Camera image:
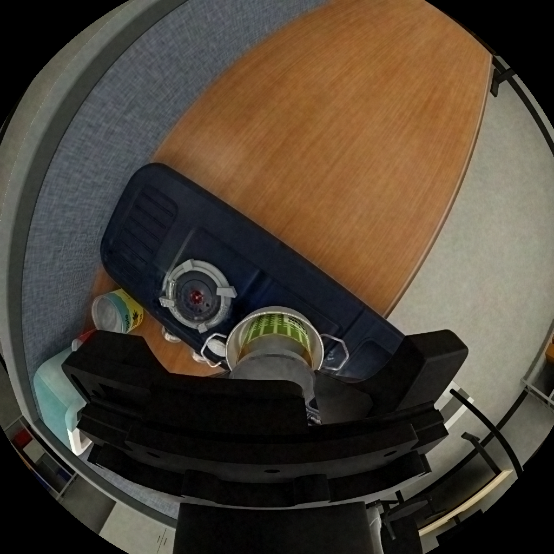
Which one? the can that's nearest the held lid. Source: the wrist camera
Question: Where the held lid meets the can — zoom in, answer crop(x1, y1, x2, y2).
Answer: crop(200, 290, 360, 450)
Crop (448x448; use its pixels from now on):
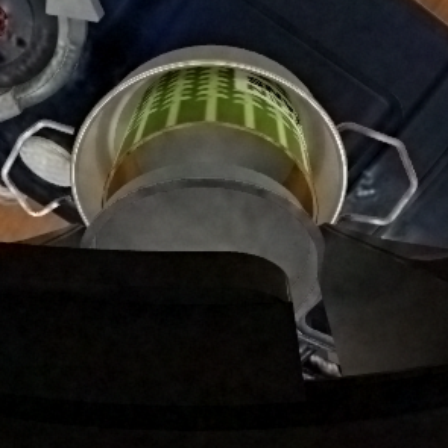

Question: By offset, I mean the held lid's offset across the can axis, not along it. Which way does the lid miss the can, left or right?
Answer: left

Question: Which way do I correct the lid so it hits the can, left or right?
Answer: right

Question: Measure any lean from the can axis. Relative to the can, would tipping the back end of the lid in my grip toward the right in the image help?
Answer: No

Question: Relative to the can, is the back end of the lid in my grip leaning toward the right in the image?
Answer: Yes
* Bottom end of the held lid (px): (202, 249)
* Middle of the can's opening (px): (209, 217)
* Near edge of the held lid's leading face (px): (209, 160)

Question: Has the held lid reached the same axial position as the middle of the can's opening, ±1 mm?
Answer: No
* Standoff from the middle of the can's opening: 15.8 mm
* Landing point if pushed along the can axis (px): (205, 217)
